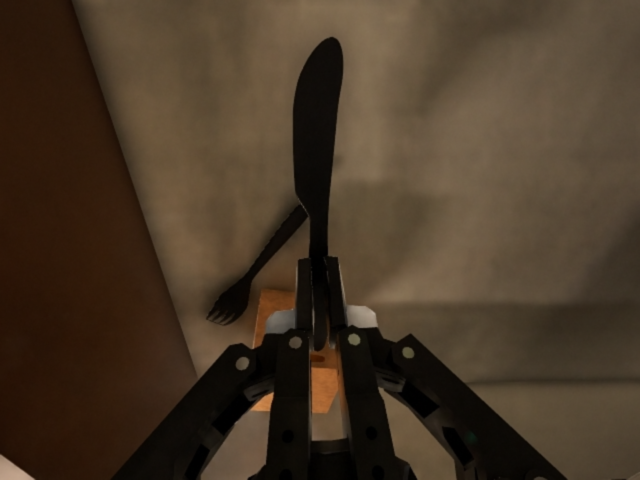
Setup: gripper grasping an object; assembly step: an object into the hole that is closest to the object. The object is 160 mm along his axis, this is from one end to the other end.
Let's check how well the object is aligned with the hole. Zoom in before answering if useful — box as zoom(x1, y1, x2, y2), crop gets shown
zoom(250, 280, 350, 380)
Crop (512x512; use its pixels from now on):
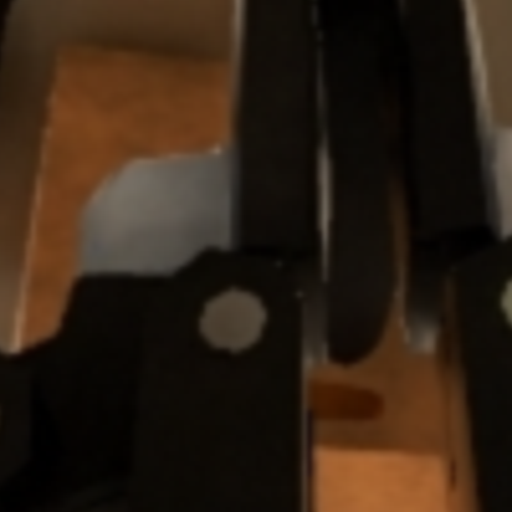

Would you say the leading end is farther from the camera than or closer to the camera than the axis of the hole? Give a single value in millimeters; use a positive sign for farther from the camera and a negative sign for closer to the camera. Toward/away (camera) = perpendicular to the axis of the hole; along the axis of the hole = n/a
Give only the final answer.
4

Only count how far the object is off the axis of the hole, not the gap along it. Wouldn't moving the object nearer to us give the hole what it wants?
Yes

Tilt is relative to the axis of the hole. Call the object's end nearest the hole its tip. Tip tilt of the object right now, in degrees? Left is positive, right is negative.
-12.2°

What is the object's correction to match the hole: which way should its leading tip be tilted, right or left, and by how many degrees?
Left, 12.2 degrees
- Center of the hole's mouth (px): (322, 400)
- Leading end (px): (346, 358)
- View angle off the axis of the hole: 35.9°
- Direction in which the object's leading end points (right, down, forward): [0.00, 0.83, 0.56]
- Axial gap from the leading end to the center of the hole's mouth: 4 mm
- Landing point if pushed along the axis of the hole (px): (340, 376)
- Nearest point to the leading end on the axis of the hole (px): (329, 382)
